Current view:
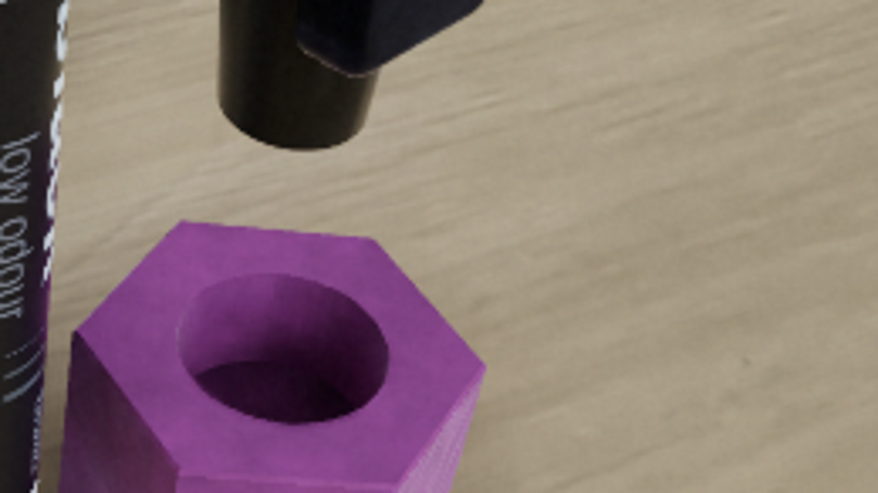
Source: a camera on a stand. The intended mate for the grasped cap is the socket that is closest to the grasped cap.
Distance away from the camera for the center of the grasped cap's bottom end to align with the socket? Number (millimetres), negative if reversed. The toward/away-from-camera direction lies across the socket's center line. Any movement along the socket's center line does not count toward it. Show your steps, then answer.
Bottom at (292, 104), socket at (283, 346)
Gap along the axis ≈ 25.7 mm
Pushed straight in, it lands at (258, 296)
Its miss has a component of 43.9 px away from the camera
Scale that way ≈ 6.31 px/mm
Offset = 43.9 / 6.31 = 7.0 mm
Final answer: -7.0

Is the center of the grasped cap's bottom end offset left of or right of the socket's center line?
left
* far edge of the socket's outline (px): (295, 275)
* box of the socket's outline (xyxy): [174, 273, 389, 424]
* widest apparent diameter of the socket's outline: 215 px
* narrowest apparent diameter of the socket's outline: 147 px
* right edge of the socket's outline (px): (389, 366)
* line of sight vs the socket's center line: 47°
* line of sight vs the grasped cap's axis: 53°
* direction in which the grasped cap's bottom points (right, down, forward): [-0.15, 0.64, 0.76]
